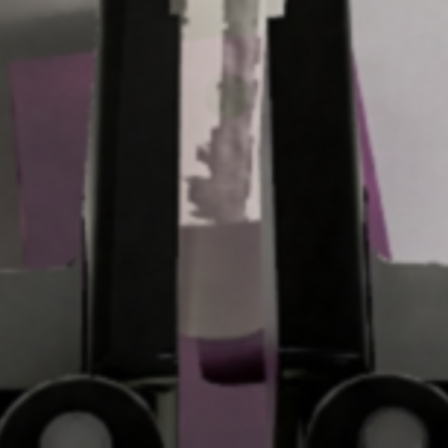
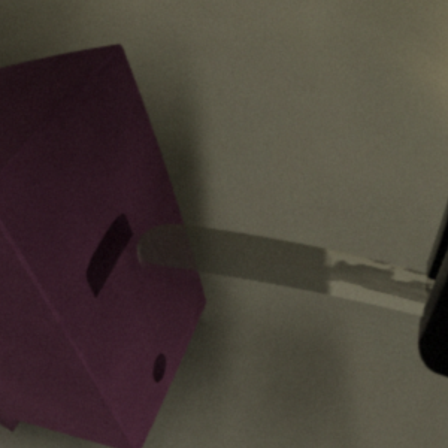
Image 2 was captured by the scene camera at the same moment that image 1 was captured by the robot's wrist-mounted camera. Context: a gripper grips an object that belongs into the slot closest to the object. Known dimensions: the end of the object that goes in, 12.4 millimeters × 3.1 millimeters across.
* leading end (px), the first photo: (213, 330)
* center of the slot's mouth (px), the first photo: (266, 355)
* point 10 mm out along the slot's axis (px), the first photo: (270, 329)
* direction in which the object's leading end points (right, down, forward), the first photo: [-0.05, 0.58, 0.81]
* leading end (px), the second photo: (141, 241)
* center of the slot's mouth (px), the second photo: (109, 251)
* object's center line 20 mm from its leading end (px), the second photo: (256, 262)
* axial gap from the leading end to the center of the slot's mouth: 2.4 mm
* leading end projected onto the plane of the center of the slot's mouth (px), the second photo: (128, 241)
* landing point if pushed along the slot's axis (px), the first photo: (212, 336)

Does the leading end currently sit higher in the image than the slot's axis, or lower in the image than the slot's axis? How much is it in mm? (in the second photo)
higher, 1.9 mm

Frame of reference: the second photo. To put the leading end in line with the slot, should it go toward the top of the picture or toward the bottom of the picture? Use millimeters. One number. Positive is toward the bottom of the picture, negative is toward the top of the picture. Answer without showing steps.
1.9

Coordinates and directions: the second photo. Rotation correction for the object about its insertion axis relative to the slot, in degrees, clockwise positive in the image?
-9

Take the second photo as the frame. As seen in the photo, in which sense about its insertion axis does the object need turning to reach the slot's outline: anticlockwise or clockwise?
anticlockwise

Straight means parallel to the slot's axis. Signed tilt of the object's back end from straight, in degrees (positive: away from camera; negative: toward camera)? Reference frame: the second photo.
+4°

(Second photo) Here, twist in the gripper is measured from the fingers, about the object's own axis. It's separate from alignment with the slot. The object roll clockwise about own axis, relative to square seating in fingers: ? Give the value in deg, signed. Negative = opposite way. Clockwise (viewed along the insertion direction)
2

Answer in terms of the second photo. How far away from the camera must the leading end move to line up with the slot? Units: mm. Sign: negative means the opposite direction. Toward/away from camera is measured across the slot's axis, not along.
-6.2

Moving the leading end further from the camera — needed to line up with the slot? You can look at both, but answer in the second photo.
no

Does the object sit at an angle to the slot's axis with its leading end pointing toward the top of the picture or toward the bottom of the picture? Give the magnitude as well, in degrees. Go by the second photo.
up, 5°

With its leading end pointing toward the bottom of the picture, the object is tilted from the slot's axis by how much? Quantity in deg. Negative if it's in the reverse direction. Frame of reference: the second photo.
-5
